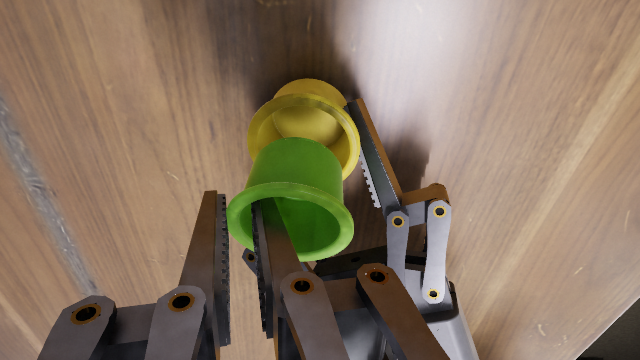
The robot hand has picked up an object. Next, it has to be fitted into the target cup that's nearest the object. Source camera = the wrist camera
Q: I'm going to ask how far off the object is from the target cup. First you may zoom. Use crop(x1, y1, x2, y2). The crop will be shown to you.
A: crop(200, 40, 410, 250)
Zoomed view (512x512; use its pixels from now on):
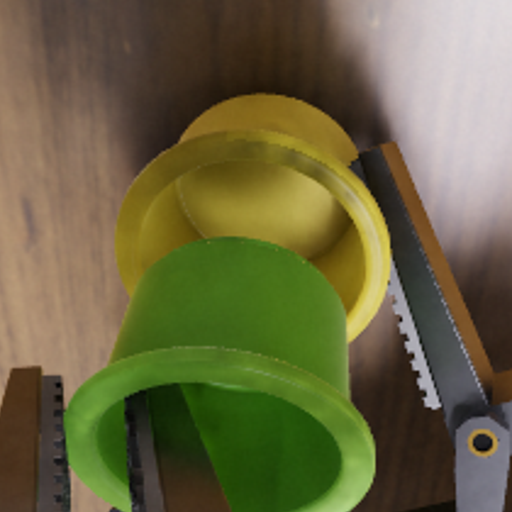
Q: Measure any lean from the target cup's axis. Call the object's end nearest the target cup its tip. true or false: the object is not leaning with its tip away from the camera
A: true
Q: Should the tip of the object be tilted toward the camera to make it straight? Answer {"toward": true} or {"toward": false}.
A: {"toward": false}
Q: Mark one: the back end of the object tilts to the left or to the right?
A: right
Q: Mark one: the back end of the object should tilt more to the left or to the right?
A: left
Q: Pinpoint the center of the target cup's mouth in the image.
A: (250, 265)
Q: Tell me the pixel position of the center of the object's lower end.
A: (240, 308)
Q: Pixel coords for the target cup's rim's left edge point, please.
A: (136, 243)
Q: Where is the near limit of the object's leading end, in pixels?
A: (254, 237)
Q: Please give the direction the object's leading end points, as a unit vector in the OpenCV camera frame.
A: [0.07, -0.75, 0.66]
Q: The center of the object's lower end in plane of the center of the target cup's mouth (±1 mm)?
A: no
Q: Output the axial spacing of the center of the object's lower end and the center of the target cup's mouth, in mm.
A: 14.2
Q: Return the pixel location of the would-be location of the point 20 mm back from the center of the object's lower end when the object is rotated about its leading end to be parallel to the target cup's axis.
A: (227, 378)
